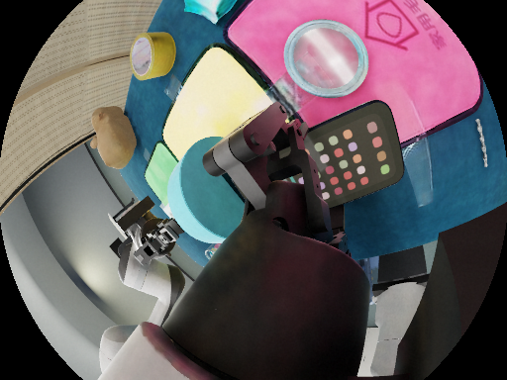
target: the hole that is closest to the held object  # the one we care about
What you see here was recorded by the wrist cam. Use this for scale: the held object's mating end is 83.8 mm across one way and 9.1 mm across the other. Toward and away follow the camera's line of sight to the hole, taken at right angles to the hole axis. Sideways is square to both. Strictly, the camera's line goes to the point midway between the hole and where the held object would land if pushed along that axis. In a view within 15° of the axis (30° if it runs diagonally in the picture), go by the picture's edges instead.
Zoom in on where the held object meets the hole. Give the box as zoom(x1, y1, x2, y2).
zoom(200, 50, 490, 340)
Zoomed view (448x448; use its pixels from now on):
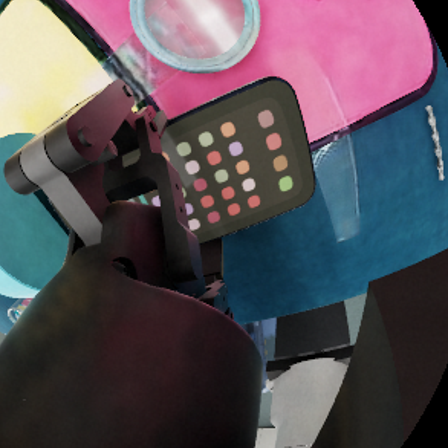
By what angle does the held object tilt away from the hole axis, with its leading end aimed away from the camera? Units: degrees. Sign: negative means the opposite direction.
-14
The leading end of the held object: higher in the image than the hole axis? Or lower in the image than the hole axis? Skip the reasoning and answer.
lower
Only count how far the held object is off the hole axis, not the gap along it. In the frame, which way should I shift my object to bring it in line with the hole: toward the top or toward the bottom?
top
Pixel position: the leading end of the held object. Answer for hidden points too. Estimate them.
[73, 232]
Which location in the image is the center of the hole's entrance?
[51, 206]
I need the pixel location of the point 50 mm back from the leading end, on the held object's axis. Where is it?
[133, 208]
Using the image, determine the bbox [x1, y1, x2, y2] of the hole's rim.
[11, 159, 87, 251]
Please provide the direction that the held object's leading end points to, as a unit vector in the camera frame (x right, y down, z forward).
[-0.80, 0.35, 0.49]
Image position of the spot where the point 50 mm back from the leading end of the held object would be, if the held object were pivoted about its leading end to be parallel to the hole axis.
[124, 210]
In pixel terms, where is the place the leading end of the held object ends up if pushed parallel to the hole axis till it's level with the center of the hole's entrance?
[63, 237]
